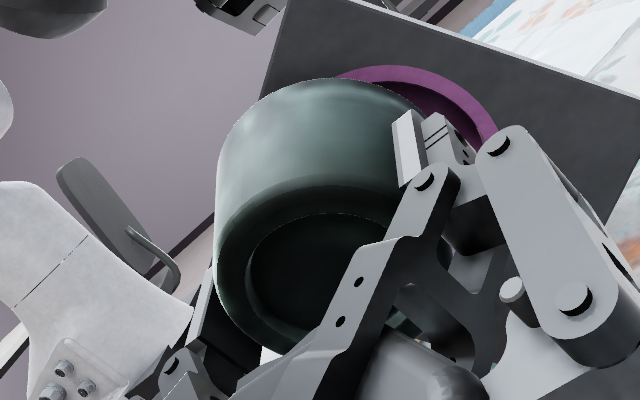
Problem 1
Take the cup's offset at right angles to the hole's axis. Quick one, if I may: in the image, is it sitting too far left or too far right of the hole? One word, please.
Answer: left
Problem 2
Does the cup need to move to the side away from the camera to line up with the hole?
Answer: Yes
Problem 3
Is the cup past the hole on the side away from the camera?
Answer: No
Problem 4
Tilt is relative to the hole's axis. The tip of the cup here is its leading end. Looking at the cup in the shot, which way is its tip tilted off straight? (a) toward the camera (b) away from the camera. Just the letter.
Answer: a
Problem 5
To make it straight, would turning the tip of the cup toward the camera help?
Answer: No
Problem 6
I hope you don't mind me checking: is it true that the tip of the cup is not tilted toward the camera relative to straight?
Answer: No
